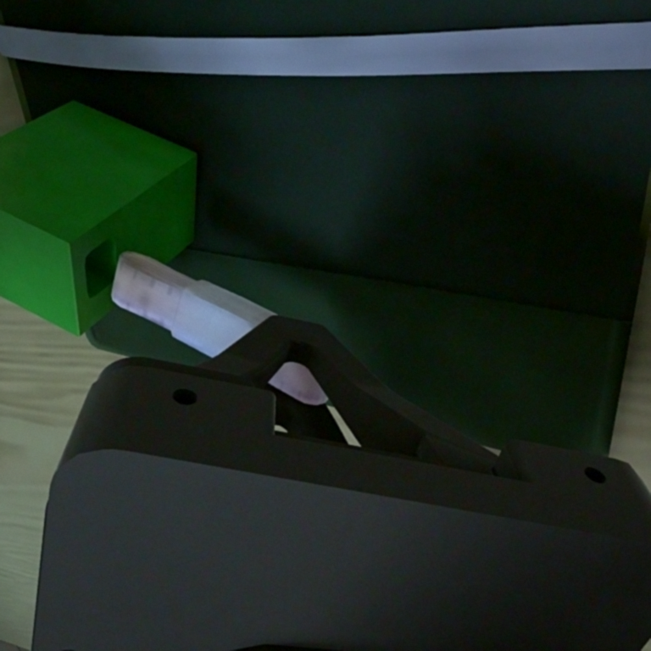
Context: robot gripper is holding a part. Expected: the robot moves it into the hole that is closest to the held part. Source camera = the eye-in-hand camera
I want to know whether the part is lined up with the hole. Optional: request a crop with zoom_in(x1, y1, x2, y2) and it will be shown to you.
zoom_in(30, 160, 270, 400)
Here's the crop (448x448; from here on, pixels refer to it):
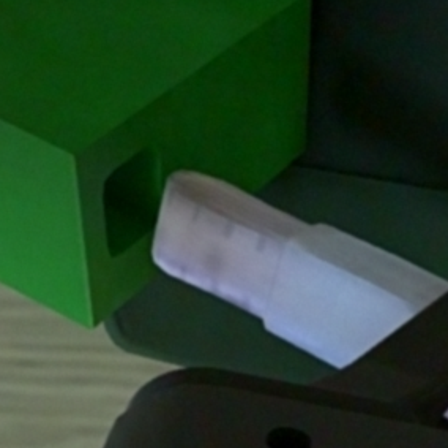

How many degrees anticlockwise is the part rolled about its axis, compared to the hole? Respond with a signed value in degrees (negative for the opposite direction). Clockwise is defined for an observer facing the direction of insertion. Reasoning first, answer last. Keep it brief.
Across its leading end, its midline runs from [158, 253] to [176, 170]
Matched to the hole, that would run from [168, 246] to [166, 176]
So it's rolled about 19° clockwise
So: -19

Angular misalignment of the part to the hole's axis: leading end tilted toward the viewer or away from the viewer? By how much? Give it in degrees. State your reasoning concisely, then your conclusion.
If it were straight, the part would be seen about 60° from end-on
It's seen about 63° from end-on
Its rear end leans 63 - 60 = 3° away from the viewer, so its leading end points toward the viewer
So: 3° toward
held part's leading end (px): [167, 212]
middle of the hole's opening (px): [133, 200]
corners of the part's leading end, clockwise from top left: [160, 176], [191, 164], [173, 246], [142, 260]
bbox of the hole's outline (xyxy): [100, 137, 163, 263]
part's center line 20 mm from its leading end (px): [288, 272]
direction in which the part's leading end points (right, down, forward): [-0.89, -0.42, 0.19]
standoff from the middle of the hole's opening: 5.4 mm
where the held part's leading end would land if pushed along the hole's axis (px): [135, 197]
